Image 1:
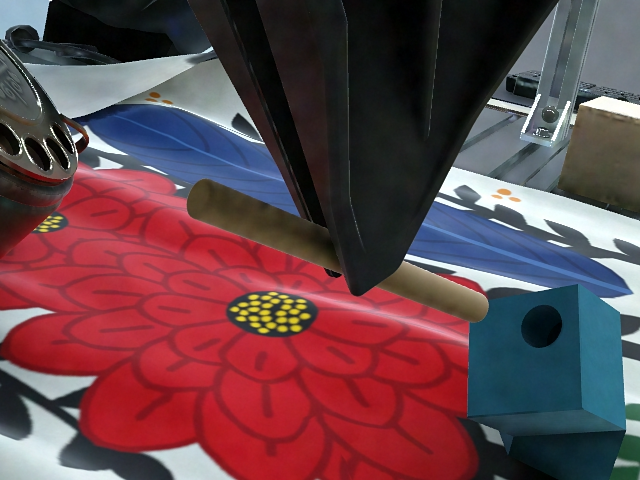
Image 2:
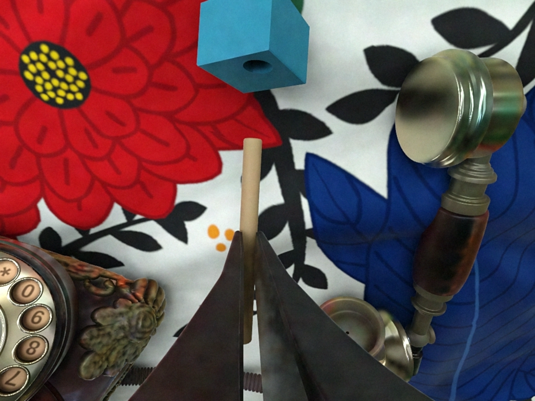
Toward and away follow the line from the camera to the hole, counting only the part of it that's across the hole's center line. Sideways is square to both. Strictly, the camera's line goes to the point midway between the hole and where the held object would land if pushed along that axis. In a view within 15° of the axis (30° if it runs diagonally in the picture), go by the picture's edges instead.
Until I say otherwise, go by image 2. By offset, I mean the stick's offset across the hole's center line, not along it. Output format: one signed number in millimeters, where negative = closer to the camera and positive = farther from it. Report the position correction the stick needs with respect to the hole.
-4
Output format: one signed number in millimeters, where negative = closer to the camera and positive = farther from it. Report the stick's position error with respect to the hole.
4
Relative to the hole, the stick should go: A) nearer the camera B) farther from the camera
A
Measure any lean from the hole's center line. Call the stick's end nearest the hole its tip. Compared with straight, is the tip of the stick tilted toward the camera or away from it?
The tip is tilted 5° toward the camera.
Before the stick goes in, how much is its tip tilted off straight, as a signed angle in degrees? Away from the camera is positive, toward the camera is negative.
-5°
